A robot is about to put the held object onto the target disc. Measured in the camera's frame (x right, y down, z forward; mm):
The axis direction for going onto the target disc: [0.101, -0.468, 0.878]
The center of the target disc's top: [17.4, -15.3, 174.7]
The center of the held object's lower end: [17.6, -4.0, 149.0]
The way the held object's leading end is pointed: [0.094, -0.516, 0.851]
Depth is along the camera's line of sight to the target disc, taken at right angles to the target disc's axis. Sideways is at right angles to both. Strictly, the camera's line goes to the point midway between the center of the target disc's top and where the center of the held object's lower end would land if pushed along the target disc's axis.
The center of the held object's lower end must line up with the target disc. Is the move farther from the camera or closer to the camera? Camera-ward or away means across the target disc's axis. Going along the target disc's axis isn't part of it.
farther

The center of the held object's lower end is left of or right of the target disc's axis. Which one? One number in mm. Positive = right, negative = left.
3.0

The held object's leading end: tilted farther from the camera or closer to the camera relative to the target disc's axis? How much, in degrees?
closer, 3 deg
